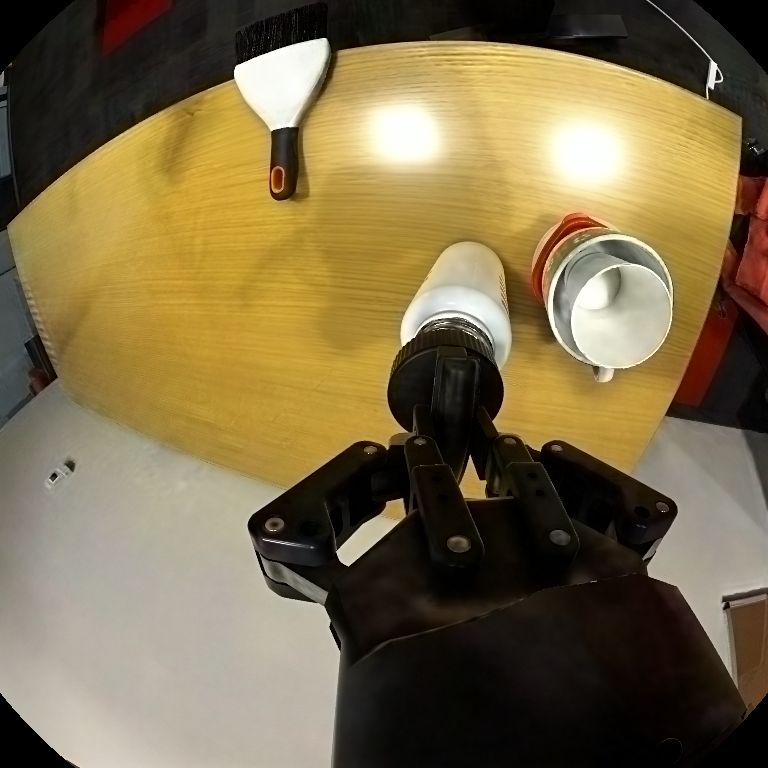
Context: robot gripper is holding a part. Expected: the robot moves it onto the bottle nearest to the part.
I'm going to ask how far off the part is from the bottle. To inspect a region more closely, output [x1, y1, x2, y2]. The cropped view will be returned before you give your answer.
[300, 240, 540, 480]
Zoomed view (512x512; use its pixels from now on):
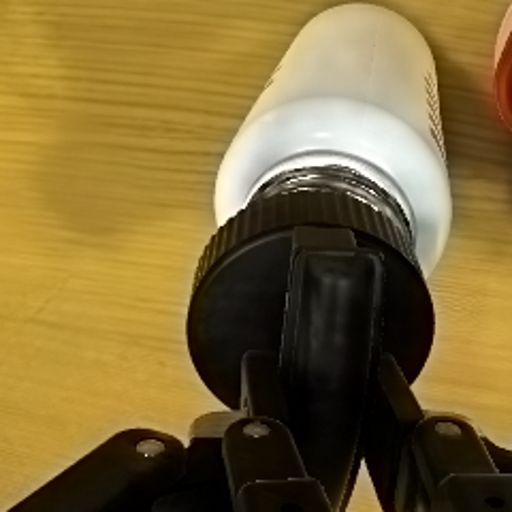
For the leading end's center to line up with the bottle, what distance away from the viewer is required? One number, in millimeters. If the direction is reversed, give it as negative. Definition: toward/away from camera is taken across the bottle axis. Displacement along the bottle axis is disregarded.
6.7
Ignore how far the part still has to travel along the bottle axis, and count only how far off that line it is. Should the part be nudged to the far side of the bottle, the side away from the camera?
Yes
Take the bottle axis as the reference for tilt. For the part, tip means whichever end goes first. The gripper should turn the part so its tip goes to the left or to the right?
So the tip goes to the right.
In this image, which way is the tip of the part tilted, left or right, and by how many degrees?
Left, 10 degrees
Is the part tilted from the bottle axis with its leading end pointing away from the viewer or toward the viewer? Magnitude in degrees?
4° away
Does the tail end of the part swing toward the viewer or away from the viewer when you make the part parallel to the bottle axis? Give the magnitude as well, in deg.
4° away
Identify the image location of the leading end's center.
[307, 295]
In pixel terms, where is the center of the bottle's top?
[320, 265]
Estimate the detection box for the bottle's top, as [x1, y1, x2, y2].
[234, 185, 406, 336]
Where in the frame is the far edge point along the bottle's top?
[302, 334]
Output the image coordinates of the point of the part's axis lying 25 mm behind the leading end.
[312, 344]
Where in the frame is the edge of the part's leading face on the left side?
[193, 276]
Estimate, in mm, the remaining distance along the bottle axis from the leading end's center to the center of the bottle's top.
28.7 mm
